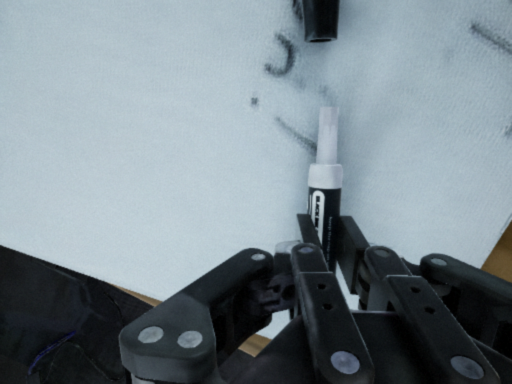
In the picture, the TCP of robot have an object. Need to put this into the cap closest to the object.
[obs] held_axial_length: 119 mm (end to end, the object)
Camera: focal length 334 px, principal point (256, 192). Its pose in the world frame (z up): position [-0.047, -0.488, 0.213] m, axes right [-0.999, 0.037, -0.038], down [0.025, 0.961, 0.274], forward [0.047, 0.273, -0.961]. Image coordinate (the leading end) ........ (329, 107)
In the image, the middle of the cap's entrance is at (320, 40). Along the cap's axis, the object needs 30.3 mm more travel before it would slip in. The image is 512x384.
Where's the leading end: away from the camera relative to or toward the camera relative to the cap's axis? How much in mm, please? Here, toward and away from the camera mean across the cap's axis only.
Hard to tell from this view: probably between 6.0 mm toward and 7.0 mm away. I'd look again from closer, or from another side.
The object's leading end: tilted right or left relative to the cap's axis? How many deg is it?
Right, 2.1 degrees
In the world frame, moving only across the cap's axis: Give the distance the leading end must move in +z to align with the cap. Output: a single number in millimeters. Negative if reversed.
-2.9
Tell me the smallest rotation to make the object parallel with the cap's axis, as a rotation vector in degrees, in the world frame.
[-6, 0, 3]
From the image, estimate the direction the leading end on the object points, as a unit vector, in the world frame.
[-0.05, -0.99, -0.10]
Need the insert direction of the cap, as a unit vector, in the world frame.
[0.00, -1.00, 0.00]
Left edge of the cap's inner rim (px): (309, 41)
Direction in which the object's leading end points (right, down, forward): [0.02, -0.98, -0.18]
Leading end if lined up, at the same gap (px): (319, 107)
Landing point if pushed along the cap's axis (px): (330, 39)
